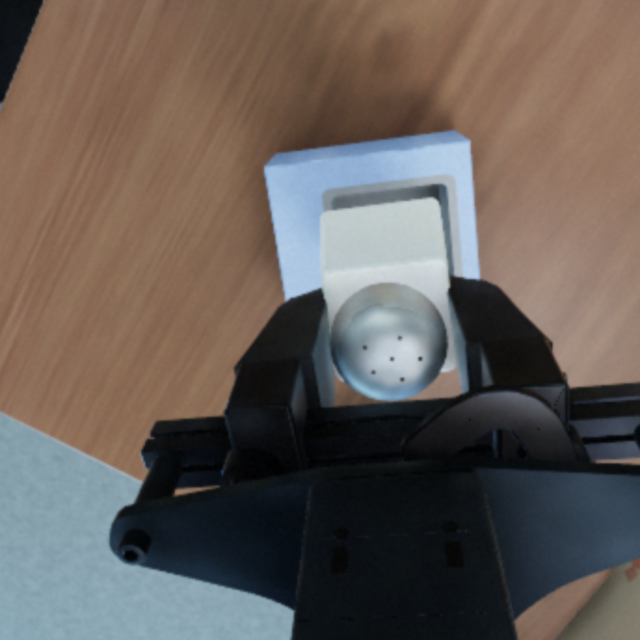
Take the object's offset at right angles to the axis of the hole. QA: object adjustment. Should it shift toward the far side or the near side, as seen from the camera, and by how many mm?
Far side, 4.4 mm
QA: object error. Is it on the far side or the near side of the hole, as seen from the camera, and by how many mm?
Near side, 4.4 mm
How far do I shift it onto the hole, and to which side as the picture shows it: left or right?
3.9 mm to the right
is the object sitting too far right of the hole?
no
